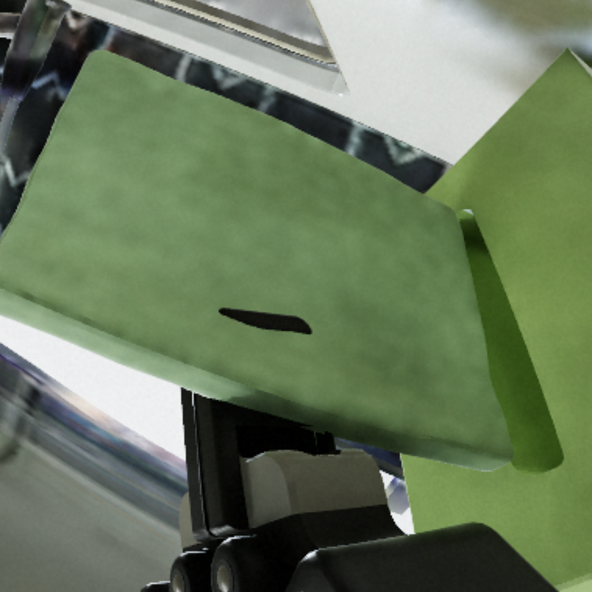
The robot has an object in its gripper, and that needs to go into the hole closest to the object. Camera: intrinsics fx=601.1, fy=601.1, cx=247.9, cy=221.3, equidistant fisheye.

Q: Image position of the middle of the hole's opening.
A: (490, 332)

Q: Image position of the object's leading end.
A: (474, 330)

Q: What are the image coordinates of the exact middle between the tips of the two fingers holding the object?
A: (242, 327)

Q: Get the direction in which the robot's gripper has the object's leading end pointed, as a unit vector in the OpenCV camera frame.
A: [0.89, 0.37, 0.26]

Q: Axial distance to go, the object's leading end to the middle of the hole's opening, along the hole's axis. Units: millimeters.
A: 7 mm

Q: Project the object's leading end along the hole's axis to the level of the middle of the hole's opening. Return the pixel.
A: (491, 335)

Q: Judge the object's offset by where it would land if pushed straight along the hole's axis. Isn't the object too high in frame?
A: No

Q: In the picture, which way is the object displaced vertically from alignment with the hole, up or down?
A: Down

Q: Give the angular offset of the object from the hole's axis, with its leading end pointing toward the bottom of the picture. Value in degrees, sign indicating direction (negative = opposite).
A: 2

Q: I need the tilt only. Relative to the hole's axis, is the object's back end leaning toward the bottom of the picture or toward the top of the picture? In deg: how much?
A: up, 2°

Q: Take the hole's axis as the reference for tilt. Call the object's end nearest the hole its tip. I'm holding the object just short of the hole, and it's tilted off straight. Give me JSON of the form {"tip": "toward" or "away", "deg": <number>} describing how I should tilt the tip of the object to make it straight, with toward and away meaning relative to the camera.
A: {"tip": "away", "deg": 8}

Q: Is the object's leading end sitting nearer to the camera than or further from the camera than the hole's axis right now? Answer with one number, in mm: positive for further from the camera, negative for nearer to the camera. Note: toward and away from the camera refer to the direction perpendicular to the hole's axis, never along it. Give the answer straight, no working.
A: -1
